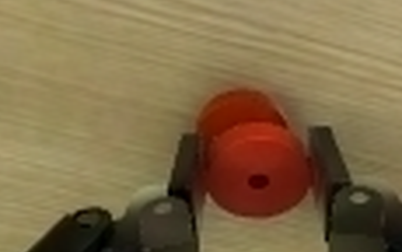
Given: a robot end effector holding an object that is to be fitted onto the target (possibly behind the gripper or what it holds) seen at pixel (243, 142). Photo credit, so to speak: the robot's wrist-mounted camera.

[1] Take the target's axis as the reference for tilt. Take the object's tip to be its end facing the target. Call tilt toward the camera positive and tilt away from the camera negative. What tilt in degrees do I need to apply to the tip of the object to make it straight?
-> -9°
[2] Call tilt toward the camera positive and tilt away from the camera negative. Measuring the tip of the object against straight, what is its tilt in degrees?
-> +9°
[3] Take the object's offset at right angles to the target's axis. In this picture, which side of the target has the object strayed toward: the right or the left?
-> It has strayed toward the right.
